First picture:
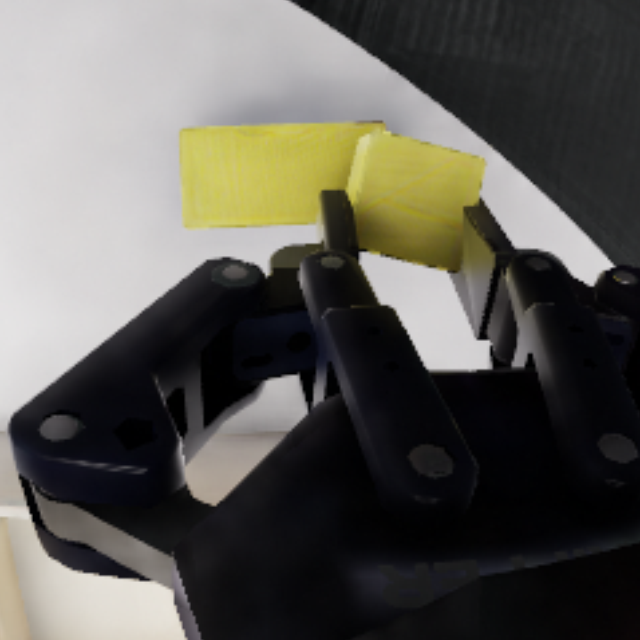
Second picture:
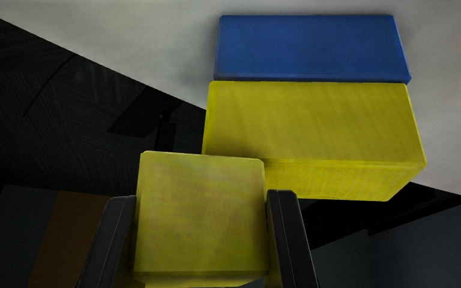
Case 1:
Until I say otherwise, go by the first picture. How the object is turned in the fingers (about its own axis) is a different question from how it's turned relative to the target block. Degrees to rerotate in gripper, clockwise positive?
-12°

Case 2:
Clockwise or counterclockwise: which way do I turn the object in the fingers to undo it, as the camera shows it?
counterclockwise

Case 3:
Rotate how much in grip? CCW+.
+12°

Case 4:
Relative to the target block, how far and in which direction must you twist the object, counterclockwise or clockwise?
Twist it 16° counterclockwise.

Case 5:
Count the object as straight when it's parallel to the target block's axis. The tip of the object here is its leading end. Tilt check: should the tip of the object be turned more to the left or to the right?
left

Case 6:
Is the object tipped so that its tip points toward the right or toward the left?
Its tip points toward the right.

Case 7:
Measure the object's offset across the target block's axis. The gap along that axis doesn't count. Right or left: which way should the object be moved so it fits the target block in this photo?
left

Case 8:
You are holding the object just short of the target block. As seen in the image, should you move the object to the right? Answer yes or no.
No

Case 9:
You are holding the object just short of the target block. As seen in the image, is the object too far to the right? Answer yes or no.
Yes

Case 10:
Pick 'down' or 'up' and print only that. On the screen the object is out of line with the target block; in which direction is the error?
down

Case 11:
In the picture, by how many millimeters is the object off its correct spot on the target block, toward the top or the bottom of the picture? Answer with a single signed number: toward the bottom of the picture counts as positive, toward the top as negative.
+7 mm

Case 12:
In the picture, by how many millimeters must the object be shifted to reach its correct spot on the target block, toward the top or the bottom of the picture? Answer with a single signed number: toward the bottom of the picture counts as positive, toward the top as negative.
-7 mm
